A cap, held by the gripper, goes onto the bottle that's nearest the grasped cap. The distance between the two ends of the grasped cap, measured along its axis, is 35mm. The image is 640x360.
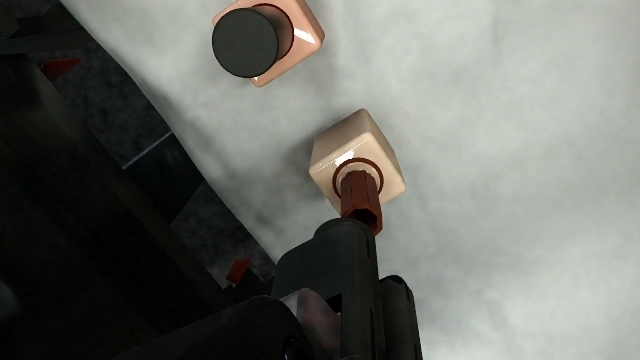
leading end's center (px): (343, 241)
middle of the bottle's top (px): (361, 222)
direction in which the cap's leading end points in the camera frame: [0.04, -0.56, 0.83]

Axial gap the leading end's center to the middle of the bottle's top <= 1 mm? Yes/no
no
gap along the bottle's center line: 10.9 mm
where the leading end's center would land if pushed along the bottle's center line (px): (343, 223)

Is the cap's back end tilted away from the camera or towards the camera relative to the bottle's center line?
away

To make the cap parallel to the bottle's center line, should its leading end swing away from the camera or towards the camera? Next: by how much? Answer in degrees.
away, 12 degrees
